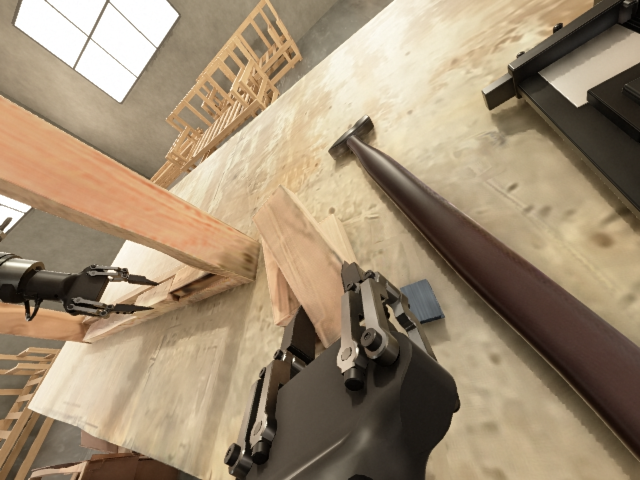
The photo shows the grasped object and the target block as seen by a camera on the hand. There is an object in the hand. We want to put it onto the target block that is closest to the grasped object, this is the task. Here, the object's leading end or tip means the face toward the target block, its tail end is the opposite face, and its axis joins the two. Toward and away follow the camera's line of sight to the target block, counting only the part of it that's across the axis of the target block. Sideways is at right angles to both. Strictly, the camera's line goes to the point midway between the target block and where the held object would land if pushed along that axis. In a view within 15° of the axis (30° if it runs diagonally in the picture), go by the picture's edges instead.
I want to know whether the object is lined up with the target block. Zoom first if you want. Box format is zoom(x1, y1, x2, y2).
zoom(220, 180, 480, 440)
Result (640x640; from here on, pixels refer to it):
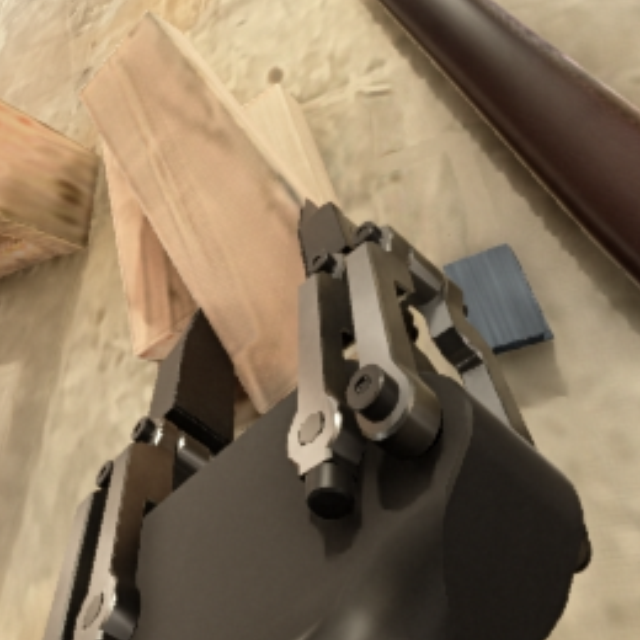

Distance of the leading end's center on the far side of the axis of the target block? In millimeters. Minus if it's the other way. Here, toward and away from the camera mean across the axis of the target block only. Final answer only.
2.1

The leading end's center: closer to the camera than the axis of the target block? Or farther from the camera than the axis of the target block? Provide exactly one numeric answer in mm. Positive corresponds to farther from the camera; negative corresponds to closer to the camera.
2.1

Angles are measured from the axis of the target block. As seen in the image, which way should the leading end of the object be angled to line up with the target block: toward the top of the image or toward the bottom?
bottom

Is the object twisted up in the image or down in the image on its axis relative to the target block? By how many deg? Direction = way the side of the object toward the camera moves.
up, 14 deg

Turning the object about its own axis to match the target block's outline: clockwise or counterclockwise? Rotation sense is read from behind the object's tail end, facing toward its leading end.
clockwise

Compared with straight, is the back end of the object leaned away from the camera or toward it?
Toward the camera

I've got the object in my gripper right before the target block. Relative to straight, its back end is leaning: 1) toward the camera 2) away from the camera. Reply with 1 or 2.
1

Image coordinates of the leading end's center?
x=228, y=187

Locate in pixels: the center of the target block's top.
x=277, y=224

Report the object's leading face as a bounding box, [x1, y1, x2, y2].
[112, 30, 406, 405]

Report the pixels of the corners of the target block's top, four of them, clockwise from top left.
x=209, y=128, x=278, y=81, x=389, y=382, x=276, y=429

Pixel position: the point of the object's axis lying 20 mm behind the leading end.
x=199, y=178

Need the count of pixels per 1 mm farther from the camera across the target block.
1.7

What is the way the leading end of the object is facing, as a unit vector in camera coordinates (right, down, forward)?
[0.52, 0.24, 0.82]

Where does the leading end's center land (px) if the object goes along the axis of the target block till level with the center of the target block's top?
x=276, y=219
